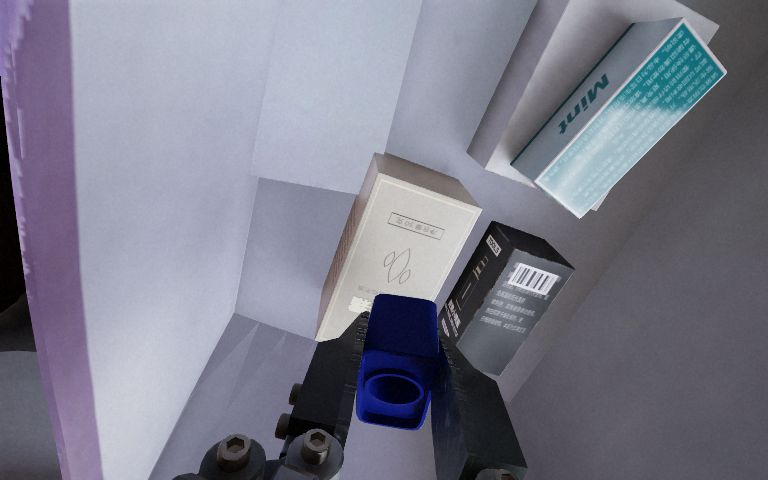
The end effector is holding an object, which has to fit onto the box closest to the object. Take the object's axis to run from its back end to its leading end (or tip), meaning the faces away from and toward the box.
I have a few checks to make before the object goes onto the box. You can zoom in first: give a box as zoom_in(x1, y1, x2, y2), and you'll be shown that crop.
zoom_in(200, 10, 640, 450)
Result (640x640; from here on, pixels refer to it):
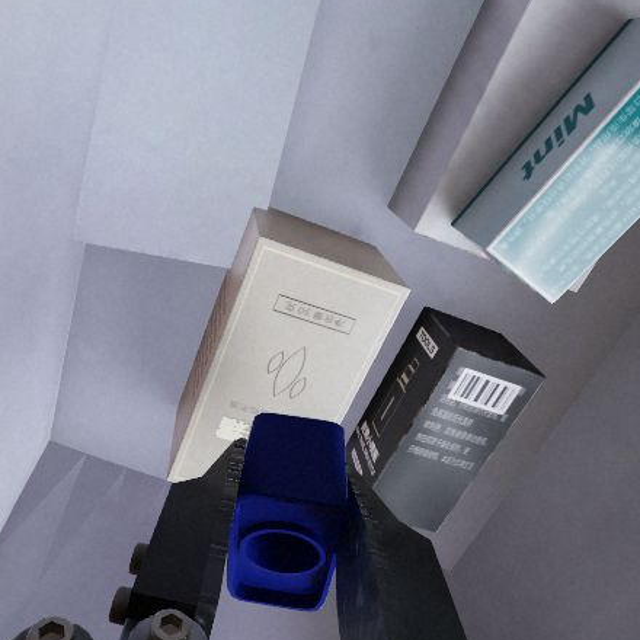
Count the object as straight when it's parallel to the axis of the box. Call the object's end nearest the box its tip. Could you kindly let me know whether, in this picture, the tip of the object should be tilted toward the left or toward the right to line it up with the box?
The tip should be tilted toward the left.
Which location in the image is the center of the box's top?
(280, 393)
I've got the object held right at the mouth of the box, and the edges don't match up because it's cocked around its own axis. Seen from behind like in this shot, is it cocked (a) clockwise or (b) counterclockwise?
b
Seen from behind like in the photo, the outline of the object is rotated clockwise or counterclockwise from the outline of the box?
counterclockwise
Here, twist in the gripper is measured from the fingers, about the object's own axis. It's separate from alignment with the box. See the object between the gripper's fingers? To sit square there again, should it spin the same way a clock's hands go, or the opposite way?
It should spin the same way as a clock's hands, by 7°.
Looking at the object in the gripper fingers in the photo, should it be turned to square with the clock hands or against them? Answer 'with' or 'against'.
with
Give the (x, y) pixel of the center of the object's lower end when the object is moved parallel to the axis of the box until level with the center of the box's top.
(279, 393)
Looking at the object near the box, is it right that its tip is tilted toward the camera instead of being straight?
Yes
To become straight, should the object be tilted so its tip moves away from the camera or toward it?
It should be tilted so its tip moves away from the camera.
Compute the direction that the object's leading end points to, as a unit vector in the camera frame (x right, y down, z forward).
[0.13, -0.62, 0.77]
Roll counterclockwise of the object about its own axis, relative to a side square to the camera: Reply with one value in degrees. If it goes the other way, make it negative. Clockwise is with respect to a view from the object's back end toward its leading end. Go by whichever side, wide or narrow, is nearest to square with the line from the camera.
-1
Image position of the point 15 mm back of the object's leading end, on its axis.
(285, 521)
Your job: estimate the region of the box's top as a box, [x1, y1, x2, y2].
[165, 236, 413, 511]
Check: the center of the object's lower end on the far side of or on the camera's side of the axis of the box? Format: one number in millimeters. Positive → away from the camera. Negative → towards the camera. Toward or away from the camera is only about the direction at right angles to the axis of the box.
0.2
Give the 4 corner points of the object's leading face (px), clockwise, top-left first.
(252, 405), (349, 419), (323, 525), (244, 513)
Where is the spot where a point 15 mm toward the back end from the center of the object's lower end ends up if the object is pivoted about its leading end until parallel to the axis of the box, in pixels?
(298, 513)
